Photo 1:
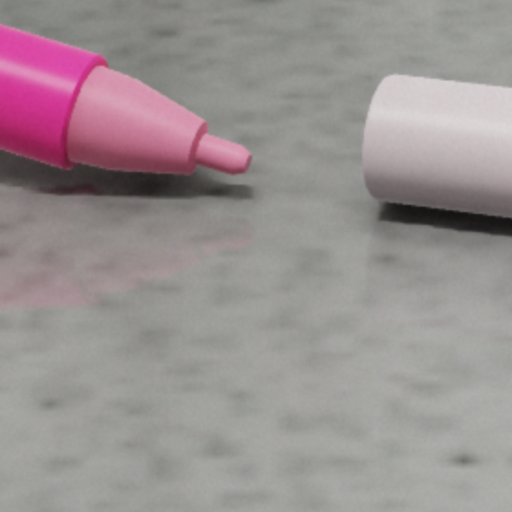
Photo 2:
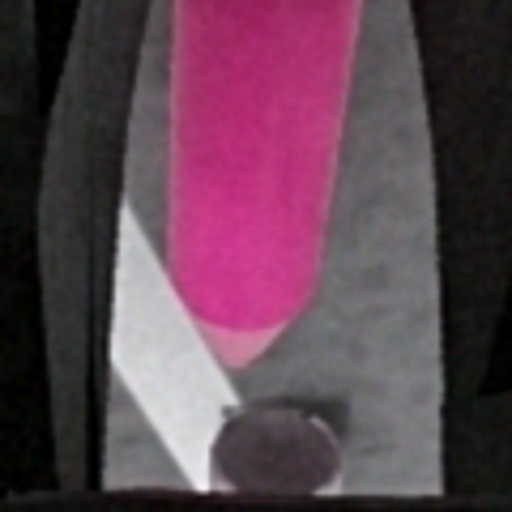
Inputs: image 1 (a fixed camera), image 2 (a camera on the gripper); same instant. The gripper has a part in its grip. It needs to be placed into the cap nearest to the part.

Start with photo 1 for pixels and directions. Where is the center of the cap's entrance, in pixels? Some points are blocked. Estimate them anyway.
(384, 137)

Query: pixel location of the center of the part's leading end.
(248, 163)

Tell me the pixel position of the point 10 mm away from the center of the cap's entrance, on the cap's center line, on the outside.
(310, 128)

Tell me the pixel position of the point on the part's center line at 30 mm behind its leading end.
(34, 97)

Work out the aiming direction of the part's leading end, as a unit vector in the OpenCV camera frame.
[0.91, 0.30, -0.27]

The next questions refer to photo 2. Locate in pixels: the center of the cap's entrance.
(276, 456)

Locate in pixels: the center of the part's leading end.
(235, 358)

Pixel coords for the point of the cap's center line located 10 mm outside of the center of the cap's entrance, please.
(280, 411)

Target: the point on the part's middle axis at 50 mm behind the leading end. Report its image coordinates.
(254, 135)

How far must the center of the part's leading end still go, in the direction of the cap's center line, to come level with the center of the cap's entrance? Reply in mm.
16.9 mm

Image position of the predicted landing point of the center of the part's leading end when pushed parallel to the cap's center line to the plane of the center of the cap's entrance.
(231, 436)

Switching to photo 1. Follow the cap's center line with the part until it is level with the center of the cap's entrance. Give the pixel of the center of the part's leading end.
(371, 179)

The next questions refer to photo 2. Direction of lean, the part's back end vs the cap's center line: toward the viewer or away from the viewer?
toward

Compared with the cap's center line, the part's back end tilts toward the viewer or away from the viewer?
toward

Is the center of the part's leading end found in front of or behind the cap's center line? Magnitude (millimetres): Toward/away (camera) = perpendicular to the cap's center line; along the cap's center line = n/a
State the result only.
behind, 2.6 mm

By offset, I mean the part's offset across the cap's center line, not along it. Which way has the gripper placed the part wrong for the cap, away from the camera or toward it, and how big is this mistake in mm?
Away from the camera, 2.6 mm.

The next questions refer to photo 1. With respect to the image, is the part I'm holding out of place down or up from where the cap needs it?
down

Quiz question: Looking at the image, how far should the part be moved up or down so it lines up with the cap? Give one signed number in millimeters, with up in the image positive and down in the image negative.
+5.5 mm
